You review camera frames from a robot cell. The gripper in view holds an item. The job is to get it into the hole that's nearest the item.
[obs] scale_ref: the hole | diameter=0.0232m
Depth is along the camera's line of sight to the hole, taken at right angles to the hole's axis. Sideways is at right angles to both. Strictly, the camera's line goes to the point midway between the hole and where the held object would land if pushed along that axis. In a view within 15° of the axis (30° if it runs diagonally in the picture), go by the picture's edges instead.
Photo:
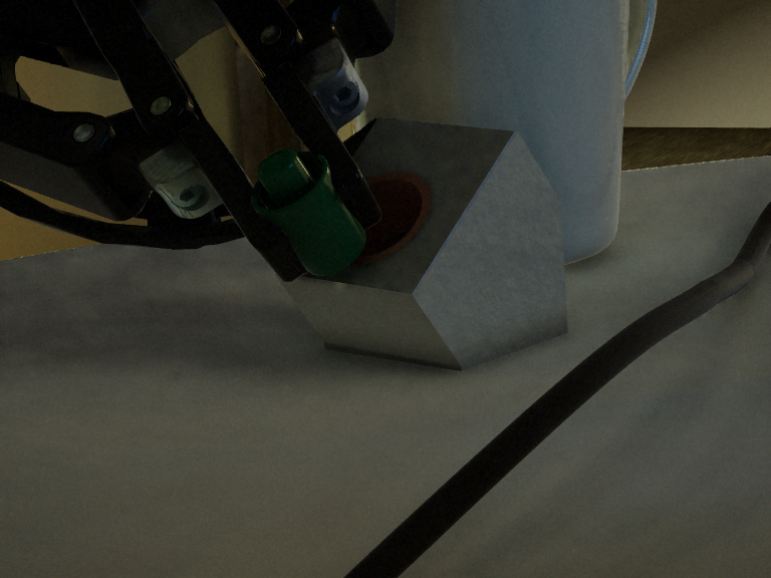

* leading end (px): [336, 250]
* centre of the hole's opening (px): [375, 217]
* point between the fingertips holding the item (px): [320, 228]
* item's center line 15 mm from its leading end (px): [303, 203]
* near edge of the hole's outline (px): [394, 244]
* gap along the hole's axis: 3.0 mm
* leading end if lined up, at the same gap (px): [369, 209]
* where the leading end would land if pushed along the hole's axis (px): [342, 259]
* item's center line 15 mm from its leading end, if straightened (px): [305, 206]
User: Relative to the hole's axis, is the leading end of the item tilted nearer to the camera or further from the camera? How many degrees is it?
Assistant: nearer, 4.3°
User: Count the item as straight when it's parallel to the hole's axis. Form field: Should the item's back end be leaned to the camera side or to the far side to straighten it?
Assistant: The back end should be leaned 4.3° to the camera side.
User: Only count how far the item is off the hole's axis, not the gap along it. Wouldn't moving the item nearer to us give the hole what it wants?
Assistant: No
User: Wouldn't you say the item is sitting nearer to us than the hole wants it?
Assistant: Yes
